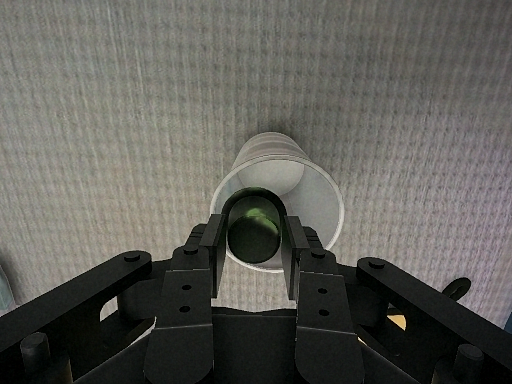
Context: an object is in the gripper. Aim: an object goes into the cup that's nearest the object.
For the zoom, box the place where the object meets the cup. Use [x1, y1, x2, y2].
[90, 40, 390, 340]
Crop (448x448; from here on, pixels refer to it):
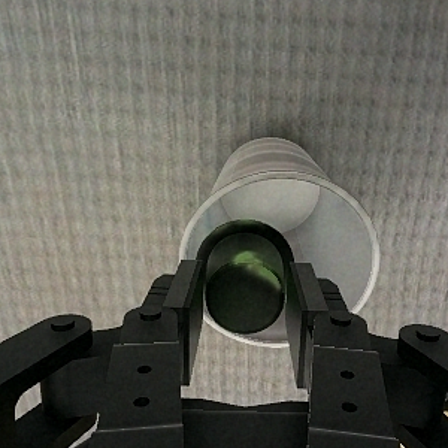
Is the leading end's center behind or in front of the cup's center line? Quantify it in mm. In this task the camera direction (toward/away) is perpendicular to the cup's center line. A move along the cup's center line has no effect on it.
in front, 6.1 mm
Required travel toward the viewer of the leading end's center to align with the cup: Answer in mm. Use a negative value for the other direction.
-6.1
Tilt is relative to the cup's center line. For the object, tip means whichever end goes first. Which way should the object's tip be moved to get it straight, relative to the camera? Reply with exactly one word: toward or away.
toward
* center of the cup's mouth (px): (278, 267)
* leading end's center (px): (244, 266)
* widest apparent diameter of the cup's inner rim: 188 px
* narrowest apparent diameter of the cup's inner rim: 163 px
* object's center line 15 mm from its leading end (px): (245, 282)
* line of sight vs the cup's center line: 30°
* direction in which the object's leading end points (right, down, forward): [-0.01, -0.26, 0.96]
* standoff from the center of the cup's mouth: 8.4 mm
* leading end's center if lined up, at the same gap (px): (280, 279)
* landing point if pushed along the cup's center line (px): (244, 255)
